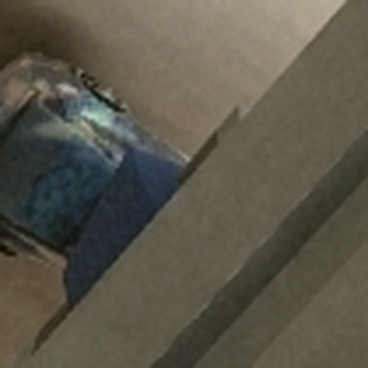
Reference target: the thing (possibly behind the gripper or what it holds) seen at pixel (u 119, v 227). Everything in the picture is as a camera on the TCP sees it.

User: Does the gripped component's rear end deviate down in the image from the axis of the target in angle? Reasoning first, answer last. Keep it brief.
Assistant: Leading end at (162, 234)
10 mm back along its center line: (174, 268)
If it were straight, that would be at (182, 262)
The difference has a component of 5.4 px down in the image
At about 5.94 px/mm, that's 5.4 / 5.94 = 0.9 mm
Its rear end leans asin(0.9 / 10) = 5° that way, so its leading end points up in the image
Answer: yes

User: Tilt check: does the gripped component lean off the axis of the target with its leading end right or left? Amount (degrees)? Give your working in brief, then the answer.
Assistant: Leading end at (162, 234)
10 mm back along its center line: (174, 268)
If it were straight, that would be at (182, 262)
The difference has a component of 7.4 px left
At about 6.27 px/mm, that's 7.4 / 6.27 = 1.2 mm
Its rear end leans asin(1.2 / 10) = 7° that way, so its leading end points right
Answer: right, 7 deg

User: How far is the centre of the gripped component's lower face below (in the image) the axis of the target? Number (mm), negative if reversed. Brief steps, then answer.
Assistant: Leading end at (162, 234), target at (119, 227)
Gap along the axis ≈ 12.1 mm
Pushed straight on, it lands at (141, 204)
Its miss has a component of 20.8 px up in the image
Scale that way ≈ 5.4 px/mm
Offset = 20.8 / 5.4 = 3.9 mm
Answer: -3.9

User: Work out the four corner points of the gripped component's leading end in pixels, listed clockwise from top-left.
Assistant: (128, 143), (264, 194), (195, 318), (59, 274)

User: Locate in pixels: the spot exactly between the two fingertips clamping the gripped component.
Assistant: (170, 255)

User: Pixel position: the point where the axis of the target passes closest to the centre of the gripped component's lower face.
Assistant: (139, 259)
